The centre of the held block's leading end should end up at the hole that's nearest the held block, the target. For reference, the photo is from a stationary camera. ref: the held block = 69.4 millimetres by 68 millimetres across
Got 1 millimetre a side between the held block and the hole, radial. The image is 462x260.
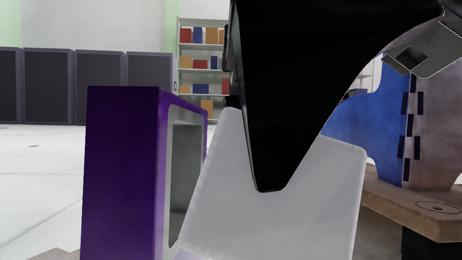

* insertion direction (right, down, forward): [-0.99, -0.03, 0.11]
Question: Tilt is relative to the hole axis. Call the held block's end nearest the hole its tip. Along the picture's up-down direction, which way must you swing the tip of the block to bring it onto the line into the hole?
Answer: Downward
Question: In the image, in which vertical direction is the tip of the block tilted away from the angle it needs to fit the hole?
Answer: Up
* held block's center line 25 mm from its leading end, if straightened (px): (247, 179)
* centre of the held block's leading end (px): (203, 177)
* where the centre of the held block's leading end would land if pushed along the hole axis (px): (177, 176)
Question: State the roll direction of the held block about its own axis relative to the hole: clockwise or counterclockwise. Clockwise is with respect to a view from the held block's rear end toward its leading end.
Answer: clockwise
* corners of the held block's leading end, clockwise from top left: (222, 104), (220, 139), (189, 232), (174, 245)
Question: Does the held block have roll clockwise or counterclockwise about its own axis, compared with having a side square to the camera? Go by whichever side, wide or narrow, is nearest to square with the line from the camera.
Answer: clockwise
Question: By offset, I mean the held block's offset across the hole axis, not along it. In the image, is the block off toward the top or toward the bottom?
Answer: Bottom
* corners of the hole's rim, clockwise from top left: (173, 119), (202, 125), (198, 212), (168, 251)
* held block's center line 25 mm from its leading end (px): (245, 191)
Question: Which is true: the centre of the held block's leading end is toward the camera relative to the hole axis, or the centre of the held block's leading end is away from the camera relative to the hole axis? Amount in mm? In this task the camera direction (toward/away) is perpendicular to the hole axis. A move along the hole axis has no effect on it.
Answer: Hard to tell from this view: probably between 26 mm toward and 15 mm toward. I'd look again from closer, or from another side.
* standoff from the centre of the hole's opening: 15 mm
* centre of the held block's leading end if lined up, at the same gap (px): (211, 176)
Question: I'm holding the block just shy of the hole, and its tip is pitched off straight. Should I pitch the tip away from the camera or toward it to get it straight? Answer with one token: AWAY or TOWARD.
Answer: AWAY
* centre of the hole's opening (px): (188, 175)
